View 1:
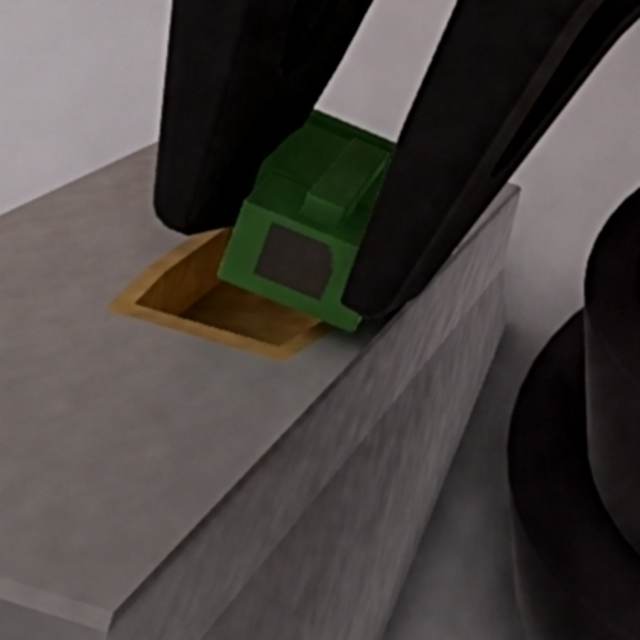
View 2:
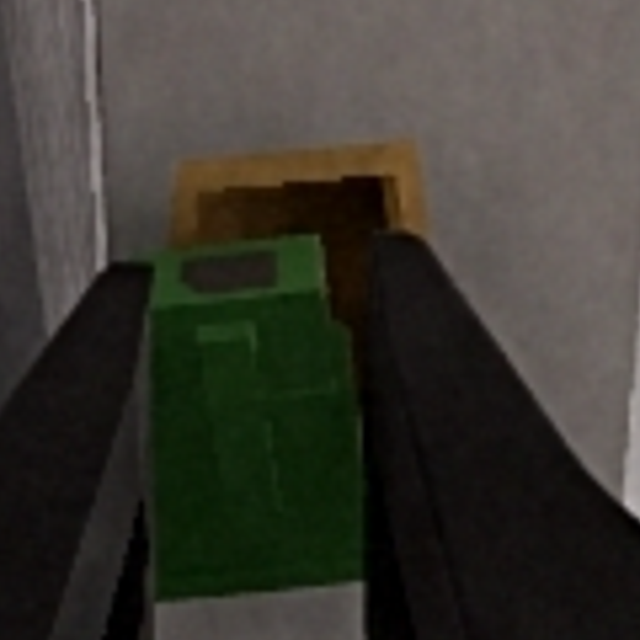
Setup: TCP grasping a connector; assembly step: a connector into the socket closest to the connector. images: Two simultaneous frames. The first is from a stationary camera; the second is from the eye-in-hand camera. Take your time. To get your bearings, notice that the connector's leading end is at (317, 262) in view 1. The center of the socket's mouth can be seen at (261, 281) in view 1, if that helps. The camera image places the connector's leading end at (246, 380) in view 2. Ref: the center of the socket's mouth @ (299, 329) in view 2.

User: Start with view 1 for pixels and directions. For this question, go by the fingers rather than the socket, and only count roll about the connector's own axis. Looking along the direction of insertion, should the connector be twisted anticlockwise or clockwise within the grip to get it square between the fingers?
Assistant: clockwise

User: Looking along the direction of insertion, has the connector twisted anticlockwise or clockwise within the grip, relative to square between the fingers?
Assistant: anticlockwise

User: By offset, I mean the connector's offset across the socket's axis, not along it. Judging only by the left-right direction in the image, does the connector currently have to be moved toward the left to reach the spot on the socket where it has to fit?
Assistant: Yes

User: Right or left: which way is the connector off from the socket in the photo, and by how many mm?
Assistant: Right, 4.4 mm

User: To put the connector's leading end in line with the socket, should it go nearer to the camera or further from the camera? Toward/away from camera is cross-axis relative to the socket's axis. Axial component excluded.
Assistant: Nearer

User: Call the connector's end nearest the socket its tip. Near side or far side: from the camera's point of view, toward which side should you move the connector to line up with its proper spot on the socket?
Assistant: Near side

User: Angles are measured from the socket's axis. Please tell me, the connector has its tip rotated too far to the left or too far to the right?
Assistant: Too far to the left.

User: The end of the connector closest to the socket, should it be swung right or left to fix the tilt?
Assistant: It should be swung right.

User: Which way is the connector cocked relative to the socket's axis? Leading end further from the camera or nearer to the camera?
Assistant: Further

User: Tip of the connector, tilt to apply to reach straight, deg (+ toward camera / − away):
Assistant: 5°

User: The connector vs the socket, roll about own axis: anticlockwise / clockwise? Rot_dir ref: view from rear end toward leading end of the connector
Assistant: Anticlockwise
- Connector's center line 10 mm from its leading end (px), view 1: (354, 165)
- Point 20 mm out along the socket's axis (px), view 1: (300, 67)
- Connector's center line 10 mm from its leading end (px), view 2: (243, 465)
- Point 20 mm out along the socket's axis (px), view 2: (364, 506)
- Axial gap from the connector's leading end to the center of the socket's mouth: 2.3 mm
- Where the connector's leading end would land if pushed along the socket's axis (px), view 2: (240, 362)
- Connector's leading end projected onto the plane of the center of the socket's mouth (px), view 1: (313, 286)

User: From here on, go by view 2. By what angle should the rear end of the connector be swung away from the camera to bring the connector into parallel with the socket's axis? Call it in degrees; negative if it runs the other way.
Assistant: 4

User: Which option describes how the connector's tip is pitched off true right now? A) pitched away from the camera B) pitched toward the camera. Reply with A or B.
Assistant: A
